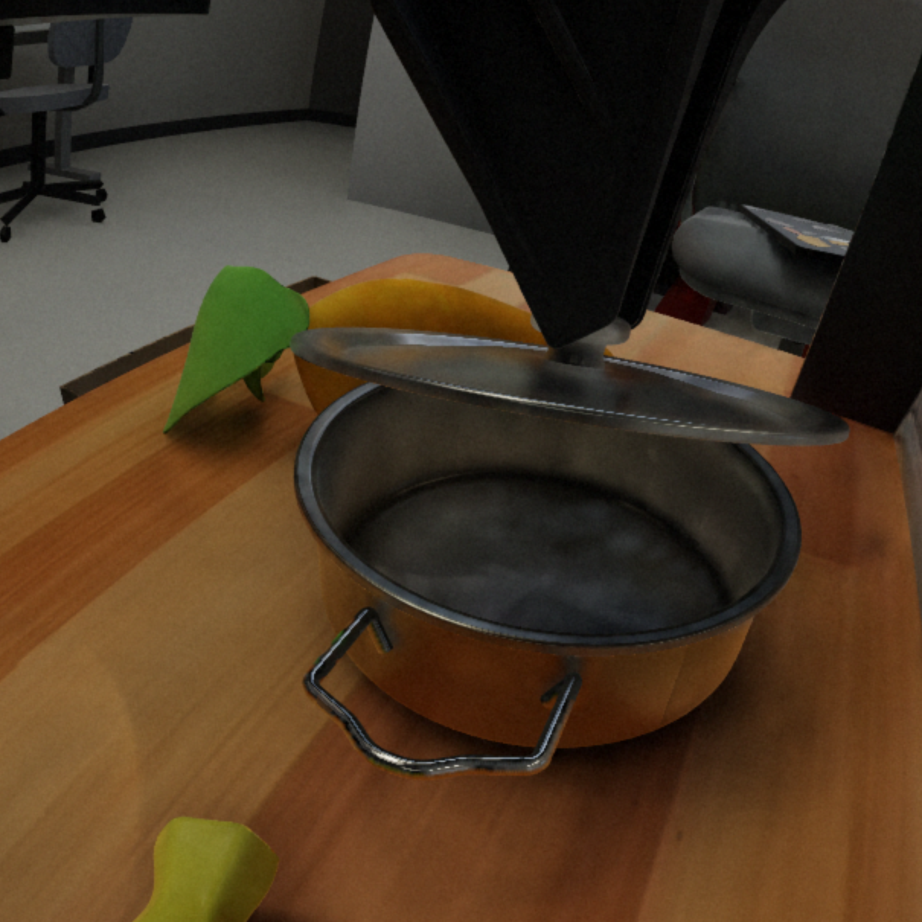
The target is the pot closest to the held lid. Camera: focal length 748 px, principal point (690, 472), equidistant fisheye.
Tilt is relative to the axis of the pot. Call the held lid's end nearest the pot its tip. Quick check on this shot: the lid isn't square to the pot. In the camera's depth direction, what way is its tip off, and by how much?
Toward the camera, 18°
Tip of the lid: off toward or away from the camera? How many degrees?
Toward, 18°
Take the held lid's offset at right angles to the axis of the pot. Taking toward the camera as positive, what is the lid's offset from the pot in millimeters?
1.6 mm
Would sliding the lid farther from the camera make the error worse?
No
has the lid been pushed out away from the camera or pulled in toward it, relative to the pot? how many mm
pulled in toward the camera, 1.6 mm
